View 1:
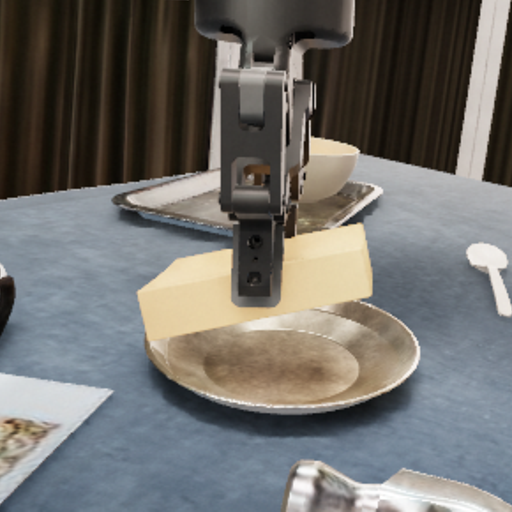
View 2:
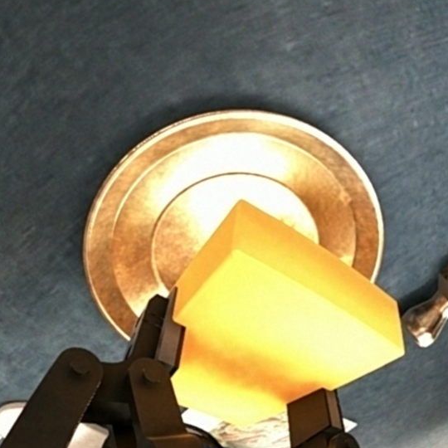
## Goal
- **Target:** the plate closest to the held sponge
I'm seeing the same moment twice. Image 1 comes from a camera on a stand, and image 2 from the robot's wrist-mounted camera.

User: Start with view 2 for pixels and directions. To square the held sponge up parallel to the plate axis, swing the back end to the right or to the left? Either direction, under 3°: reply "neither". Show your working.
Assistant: Leading end at (247, 324)
20 mm back along its center line: (241, 366)
If it were straight, that would be at (255, 360)
The difference has a component of 14.9 px to the left
At about 2.66 px/mm, that's 14.9 / 2.66 = 5.6 mm
Its back end leans asin(5.6 / 20) = 16° that way, so its leading end points to the right
Answer: right
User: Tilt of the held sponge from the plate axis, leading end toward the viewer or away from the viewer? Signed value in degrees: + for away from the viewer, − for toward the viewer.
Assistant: -10
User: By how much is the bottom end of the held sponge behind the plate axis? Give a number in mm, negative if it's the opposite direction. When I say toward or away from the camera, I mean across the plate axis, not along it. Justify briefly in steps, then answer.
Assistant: View 2: leading end at (247, 324), plate at (240, 271)
View 1: leading end at (271, 298), plate at (288, 335)
Let g be the gap along the axis, d the offset away from view 2's camera, and s the offset to the right in view 2
s ≈ -1.6 mm
In view 2 it looks 22.2 mm out along the axis: 0.55 g + 0.83 d + 0.01 s = 22.2
In view 1 it looks 17.2 mm out along the axis: 0.91 g - 0.26 d - 0.32 s = 17.2
Solving: g = 21.8 mm, d = 12.3 mm
Answer: 12.3
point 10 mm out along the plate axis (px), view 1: (290, 317)
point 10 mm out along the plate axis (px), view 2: (243, 284)
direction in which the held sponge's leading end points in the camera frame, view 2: [0.12, -0.77, 0.62]
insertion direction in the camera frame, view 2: [-0.14, -0.63, 0.76]
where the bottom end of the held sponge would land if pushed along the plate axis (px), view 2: (241, 293)
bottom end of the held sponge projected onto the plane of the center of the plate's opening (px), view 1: (266, 339)
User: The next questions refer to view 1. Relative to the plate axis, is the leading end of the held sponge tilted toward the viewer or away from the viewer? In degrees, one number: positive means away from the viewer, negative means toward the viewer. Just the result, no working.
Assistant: -7
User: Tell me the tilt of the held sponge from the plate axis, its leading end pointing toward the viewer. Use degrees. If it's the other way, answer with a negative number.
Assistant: 7
